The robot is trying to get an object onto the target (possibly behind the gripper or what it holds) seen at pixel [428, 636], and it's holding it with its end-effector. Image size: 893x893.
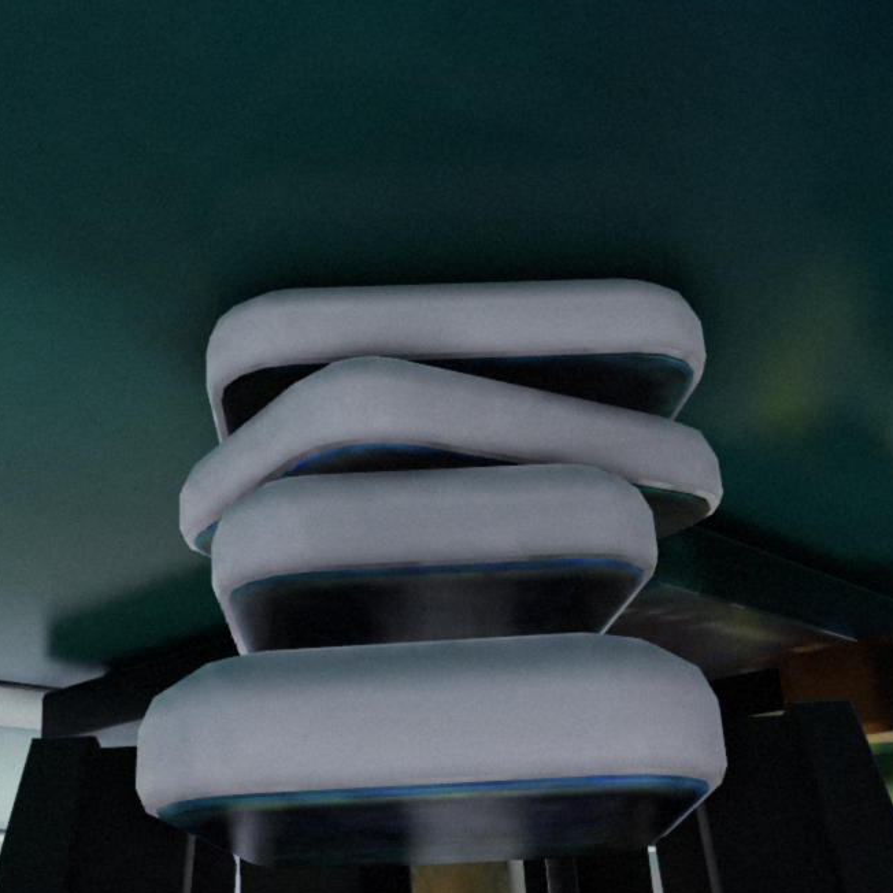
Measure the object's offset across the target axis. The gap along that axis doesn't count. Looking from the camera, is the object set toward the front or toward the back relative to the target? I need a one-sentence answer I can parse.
It is set toward the front.
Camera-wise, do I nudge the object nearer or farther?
farther
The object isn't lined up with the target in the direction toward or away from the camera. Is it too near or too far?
Too near
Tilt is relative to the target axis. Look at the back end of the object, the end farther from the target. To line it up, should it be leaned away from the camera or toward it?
Away
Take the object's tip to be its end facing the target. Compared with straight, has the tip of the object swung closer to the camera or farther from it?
farther
